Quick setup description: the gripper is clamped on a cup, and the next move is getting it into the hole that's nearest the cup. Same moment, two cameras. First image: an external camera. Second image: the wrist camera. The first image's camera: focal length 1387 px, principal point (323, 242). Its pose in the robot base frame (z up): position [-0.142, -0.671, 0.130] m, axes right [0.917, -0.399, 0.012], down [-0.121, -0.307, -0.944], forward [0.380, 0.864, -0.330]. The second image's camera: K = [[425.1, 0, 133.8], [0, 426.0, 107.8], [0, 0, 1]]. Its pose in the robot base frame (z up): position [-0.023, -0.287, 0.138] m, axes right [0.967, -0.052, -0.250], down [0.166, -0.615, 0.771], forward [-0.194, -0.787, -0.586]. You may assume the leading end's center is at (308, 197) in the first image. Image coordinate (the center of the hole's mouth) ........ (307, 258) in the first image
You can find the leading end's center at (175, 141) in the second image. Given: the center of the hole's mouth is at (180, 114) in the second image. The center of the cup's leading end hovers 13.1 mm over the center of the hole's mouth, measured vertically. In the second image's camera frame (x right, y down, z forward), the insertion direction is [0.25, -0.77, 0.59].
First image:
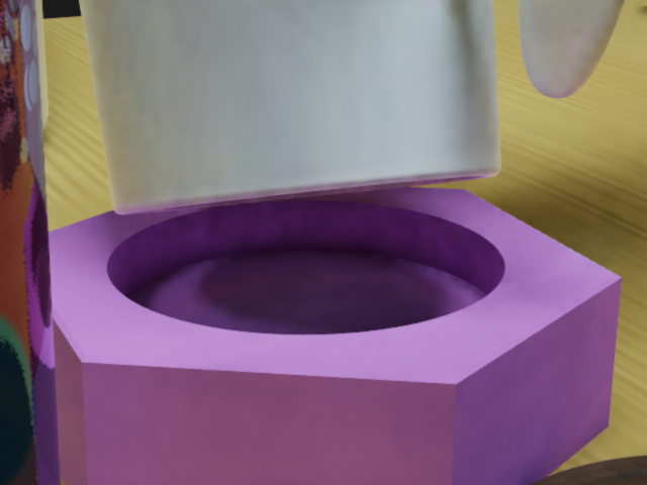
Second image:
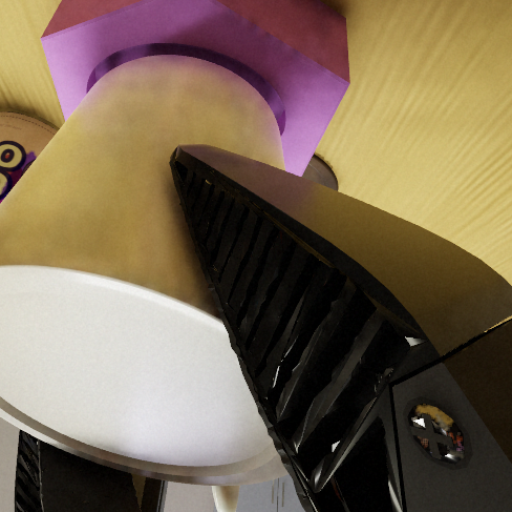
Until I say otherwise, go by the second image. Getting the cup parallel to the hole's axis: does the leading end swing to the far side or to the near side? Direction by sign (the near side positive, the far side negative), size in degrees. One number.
+19

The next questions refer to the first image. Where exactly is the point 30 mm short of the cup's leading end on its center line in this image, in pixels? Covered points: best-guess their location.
(294, 47)

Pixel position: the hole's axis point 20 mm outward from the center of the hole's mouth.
(307, 164)

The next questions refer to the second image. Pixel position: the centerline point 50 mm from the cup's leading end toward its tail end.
(149, 243)

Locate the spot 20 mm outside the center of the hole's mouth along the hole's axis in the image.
(171, 156)

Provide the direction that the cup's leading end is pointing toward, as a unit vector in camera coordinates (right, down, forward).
[0.23, -0.54, 0.81]

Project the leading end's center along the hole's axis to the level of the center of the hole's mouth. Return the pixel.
(181, 114)

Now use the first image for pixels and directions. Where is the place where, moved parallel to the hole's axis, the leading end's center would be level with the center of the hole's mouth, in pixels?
(307, 258)
